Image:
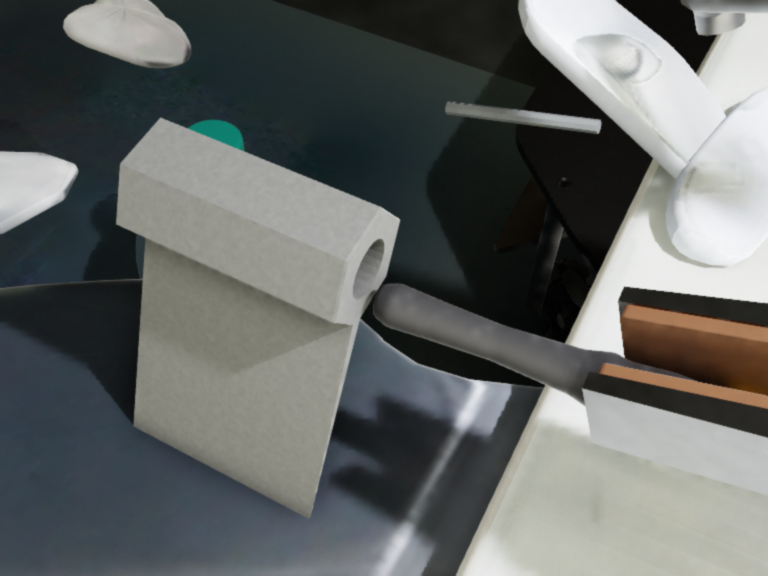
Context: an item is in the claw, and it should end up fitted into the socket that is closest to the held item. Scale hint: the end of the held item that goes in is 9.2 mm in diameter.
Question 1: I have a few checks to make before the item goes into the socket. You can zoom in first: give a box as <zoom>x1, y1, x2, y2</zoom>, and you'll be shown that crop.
<zoom>300, 220, 530, 450</zoom>
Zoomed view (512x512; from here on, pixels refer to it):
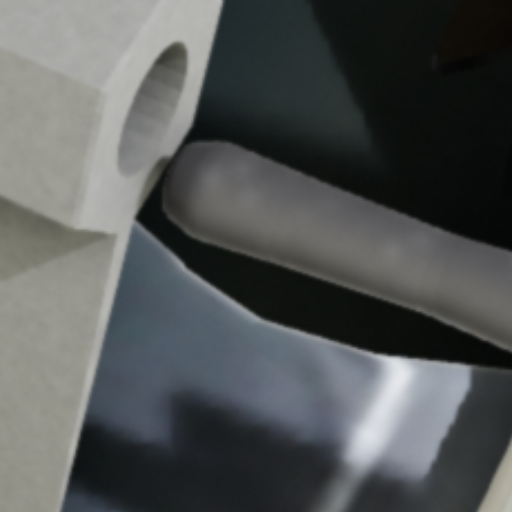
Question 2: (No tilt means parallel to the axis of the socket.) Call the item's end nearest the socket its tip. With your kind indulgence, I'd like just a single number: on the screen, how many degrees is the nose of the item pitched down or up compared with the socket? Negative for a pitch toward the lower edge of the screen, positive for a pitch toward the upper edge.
-3°
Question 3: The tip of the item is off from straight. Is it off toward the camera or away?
away
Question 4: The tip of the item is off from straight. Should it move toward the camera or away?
toward
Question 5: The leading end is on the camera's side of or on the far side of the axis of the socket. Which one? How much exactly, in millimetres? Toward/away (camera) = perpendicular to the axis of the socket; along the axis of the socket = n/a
far side, 7 mm
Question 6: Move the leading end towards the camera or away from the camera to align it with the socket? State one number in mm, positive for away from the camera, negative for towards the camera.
-7
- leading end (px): [170, 175]
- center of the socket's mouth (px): [153, 110]
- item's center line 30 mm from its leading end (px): [476, 287]
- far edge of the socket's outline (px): [172, 119]
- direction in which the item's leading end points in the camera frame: [-0.89, -0.32, 0.32]
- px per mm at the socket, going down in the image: 11.3
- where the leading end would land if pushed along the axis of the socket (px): [154, 168]
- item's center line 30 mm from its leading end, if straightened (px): [471, 307]
